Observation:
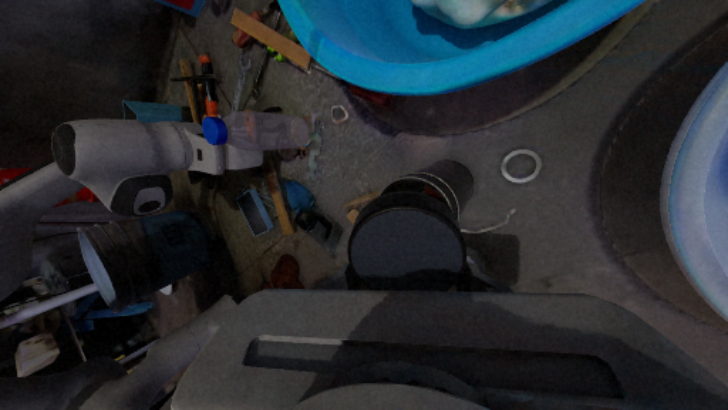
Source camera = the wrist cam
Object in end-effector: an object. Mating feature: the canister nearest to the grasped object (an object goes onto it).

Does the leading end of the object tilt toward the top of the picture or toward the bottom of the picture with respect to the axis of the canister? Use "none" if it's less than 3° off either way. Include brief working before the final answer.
Leading end at [404, 240]
20 mm back along its center line: [404, 256]
If it were straight, that would be at [394, 251]
The difference has a component of 3.1 px toward the bottom of the picture
At about 1.27 px/mm, that's 3.1 / 1.27 = 2.4 mm
Its rear end leans asin(2.4 / 20) = 7° that way, so its leading end points toward the top of the picture
So: up
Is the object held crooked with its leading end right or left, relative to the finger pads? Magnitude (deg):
1° right
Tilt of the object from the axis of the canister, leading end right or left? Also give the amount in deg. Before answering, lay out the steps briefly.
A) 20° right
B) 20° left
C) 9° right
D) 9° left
Leading end at [404, 240]
20 mm back along its center line: [404, 256]
If it were straight, that would be at [394, 251]
The difference has a component of 9.6 px right
At about 1.39 px/mm, that's 9.6 / 1.39 = 6.9 mm
Its rear end leans asin(6.9 / 20) = 20° that way, so its leading end points left
So: B
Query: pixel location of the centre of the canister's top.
[410, 217]
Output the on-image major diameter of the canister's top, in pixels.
83
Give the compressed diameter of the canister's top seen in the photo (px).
74
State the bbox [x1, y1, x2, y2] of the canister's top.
[374, 176, 453, 255]
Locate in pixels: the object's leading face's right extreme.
[460, 242]
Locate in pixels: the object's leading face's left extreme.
[352, 238]
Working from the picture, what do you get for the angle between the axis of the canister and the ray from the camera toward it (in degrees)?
26
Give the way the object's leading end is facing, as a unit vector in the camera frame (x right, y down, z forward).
[0.16, -0.40, 0.90]
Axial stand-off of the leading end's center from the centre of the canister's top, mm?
Unclear from this far: roughly 42 to 66 mm. A closer look would help.
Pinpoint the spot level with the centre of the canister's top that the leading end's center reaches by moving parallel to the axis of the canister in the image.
[422, 220]
